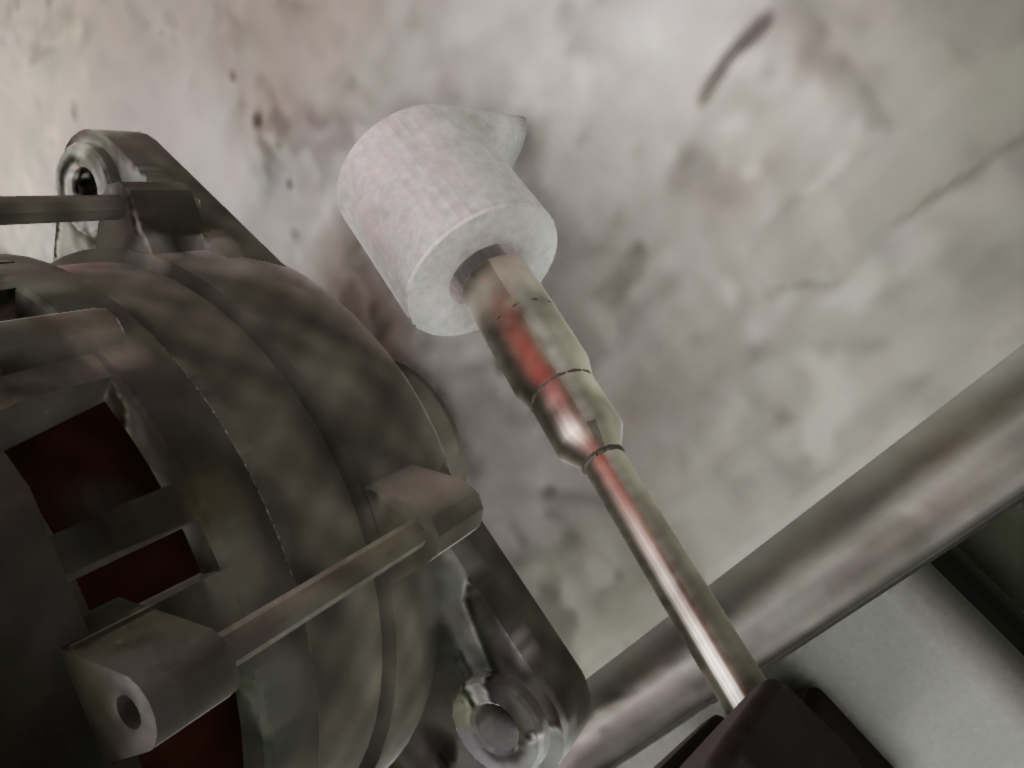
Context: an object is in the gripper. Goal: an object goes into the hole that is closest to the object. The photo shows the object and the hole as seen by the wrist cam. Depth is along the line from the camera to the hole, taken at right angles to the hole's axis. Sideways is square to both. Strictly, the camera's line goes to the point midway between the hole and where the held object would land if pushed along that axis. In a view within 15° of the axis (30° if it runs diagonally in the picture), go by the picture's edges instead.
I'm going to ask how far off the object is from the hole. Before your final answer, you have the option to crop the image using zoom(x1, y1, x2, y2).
zoom(370, 210, 660, 500)
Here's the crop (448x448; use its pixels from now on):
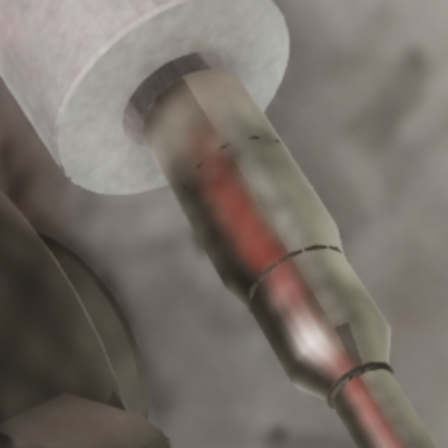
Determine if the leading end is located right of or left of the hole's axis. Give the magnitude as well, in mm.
Right, 0.8 mm
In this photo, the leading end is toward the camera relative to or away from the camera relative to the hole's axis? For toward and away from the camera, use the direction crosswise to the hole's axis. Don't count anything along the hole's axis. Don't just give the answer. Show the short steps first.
Leading end at (193, 111), hole at (177, 100)
Gap along the axis ≈ 1.6 mm
Pushed straight in, it lands at (187, 103)
Its miss has a component of 8.2 px away from the camera
Scale that way ≈ 4.47 px/mm
Offset = 8.2 / 4.47 = 1.8 mm
So: Away
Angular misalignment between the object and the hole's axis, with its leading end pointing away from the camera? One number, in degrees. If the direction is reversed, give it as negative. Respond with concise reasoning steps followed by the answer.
If it were straight, the object would be seen about 56° from end-on
It's seen about 49° from end-on
Its tail end leans 56 - 49 = 7° toward the camera, so its leading end points away from the camera
So: 7
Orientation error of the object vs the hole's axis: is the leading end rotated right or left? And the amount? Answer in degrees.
Right, 4°
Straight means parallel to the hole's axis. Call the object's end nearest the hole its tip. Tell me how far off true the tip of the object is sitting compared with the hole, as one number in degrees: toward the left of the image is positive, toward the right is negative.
-4°
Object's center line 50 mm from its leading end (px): (380, 420)
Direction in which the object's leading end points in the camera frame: [-0.41, -0.72, 0.56]
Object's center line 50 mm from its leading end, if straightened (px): (420, 419)
